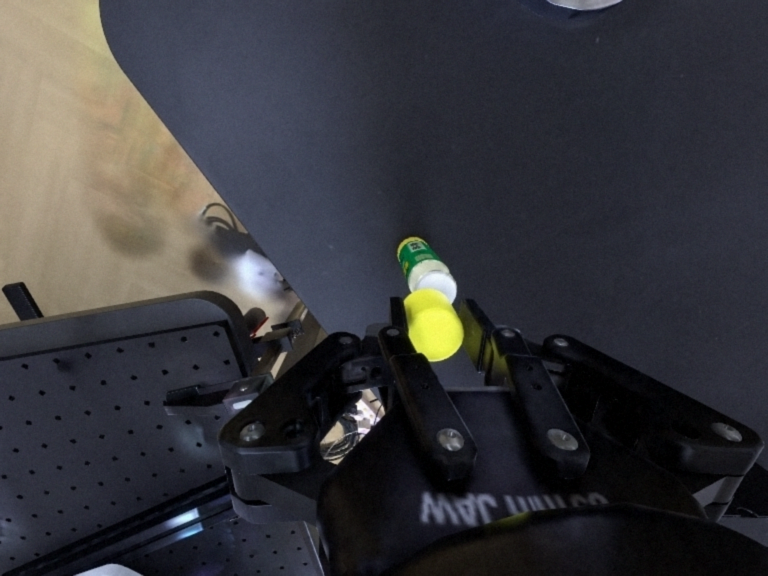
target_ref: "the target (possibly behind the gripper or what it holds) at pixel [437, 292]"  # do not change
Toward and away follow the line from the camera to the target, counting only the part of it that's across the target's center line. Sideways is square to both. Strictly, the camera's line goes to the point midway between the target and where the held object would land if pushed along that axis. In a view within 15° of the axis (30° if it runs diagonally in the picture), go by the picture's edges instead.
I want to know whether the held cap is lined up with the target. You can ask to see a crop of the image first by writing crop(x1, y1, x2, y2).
crop(380, 250, 500, 370)
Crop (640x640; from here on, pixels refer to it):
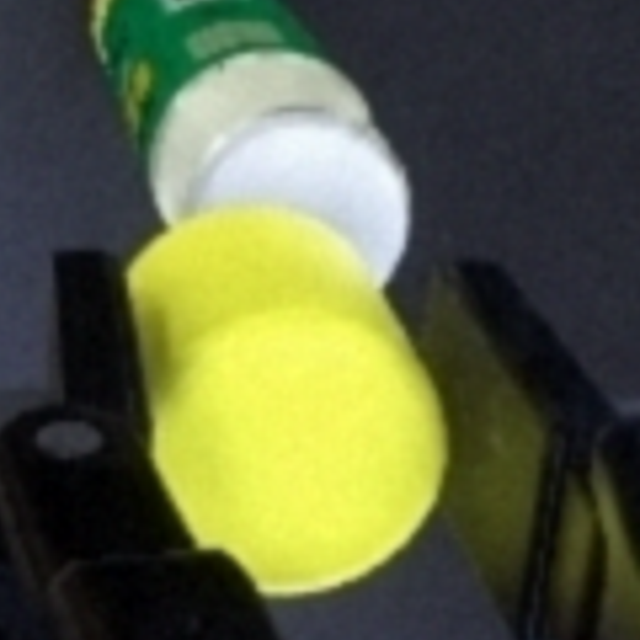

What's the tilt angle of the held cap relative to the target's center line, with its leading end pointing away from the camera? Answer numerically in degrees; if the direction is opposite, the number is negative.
0

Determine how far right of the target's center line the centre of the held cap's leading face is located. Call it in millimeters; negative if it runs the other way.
-11

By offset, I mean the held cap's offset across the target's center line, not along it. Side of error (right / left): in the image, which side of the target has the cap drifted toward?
Left

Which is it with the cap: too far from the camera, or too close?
Too far from the camera, 4 mm.

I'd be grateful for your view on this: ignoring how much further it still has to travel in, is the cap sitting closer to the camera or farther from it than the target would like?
farther

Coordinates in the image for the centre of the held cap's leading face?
[244, 335]

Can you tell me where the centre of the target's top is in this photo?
[304, 228]

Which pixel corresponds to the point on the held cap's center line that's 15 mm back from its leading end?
[266, 396]

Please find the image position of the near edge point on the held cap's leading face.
[184, 220]

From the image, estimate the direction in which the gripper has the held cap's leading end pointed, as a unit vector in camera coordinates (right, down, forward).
[-0.03, -0.34, 0.94]

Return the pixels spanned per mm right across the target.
8.8

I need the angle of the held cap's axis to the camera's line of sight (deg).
26°

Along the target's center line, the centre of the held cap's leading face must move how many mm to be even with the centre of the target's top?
10 mm

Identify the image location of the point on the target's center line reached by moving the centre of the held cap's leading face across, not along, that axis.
[323, 260]

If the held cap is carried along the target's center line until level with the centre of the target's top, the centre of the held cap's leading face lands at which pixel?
[229, 300]
